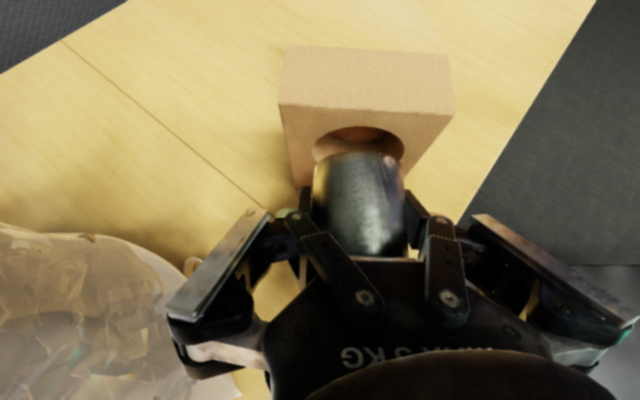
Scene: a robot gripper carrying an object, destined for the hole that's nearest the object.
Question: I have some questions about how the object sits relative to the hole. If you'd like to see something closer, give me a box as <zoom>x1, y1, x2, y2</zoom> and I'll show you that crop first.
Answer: <zoom>260, 100, 450, 290</zoom>
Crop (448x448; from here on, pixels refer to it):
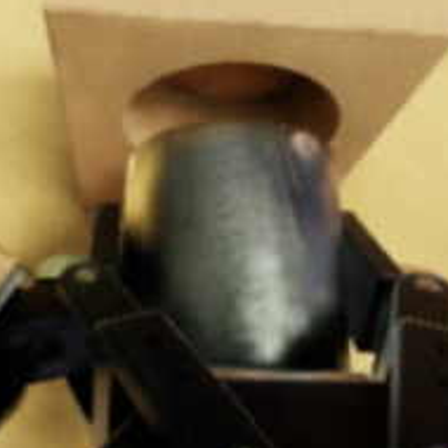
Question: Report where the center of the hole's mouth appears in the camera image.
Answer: (228, 128)
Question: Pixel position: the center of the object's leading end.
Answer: (230, 159)
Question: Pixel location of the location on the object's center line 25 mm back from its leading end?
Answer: (229, 246)
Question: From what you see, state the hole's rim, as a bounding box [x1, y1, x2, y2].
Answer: [122, 62, 339, 175]
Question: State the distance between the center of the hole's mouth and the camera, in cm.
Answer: 16.9 cm
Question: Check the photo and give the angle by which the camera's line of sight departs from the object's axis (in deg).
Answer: 69
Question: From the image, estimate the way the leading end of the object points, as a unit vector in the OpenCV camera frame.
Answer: [0.05, -0.97, 0.24]
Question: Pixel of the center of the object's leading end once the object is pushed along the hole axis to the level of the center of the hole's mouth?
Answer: (230, 134)
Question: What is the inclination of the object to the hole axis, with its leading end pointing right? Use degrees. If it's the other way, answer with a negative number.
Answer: 0
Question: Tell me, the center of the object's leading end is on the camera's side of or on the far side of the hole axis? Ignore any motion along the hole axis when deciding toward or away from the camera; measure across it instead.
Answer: far side
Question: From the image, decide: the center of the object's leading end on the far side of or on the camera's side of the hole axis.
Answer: far side
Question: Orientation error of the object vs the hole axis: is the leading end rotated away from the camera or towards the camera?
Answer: towards
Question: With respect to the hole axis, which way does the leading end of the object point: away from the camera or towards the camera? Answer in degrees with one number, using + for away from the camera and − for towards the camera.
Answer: -6
